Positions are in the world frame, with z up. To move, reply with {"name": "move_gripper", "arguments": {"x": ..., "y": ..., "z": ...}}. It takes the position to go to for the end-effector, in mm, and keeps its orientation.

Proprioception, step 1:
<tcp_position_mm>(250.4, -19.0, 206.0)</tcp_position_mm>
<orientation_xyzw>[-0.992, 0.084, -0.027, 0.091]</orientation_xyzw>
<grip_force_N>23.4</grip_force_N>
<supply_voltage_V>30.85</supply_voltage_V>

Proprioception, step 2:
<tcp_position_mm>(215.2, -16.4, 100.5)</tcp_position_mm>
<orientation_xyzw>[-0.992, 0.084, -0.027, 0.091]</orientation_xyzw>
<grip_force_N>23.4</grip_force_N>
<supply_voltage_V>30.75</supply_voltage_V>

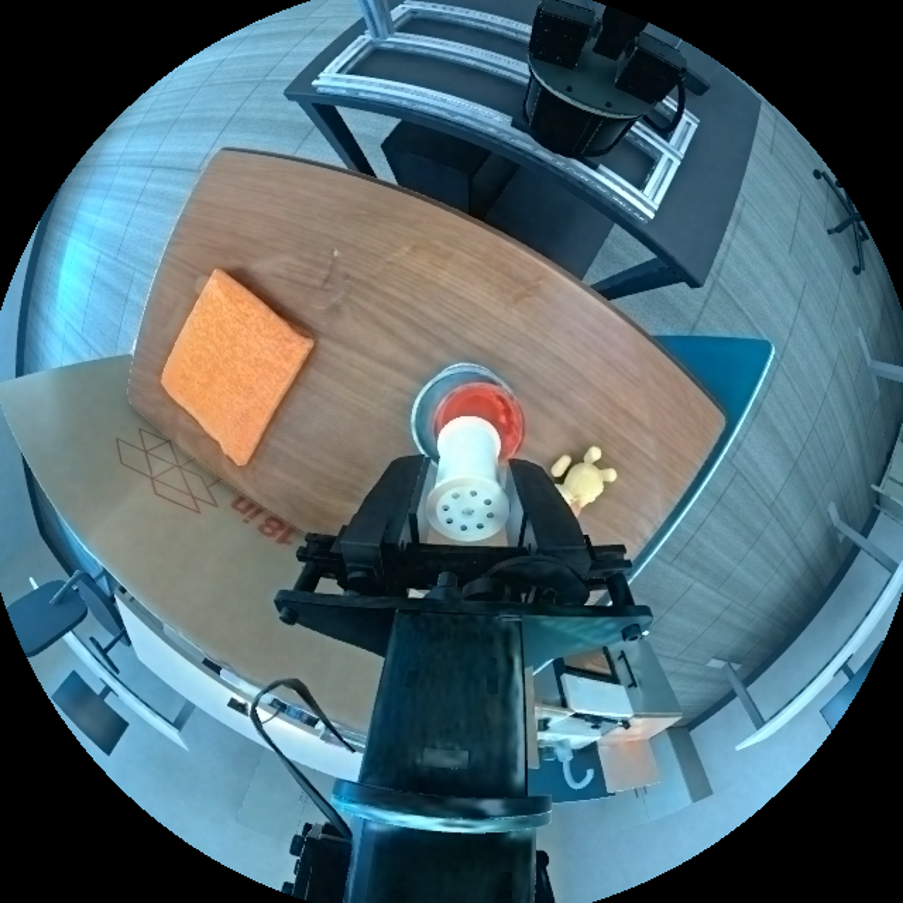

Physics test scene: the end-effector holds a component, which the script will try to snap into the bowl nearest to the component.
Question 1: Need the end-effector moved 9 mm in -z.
{"name": "move_gripper", "arguments": {"x": 215.2, "y": -16.4, "z": 91.5}}
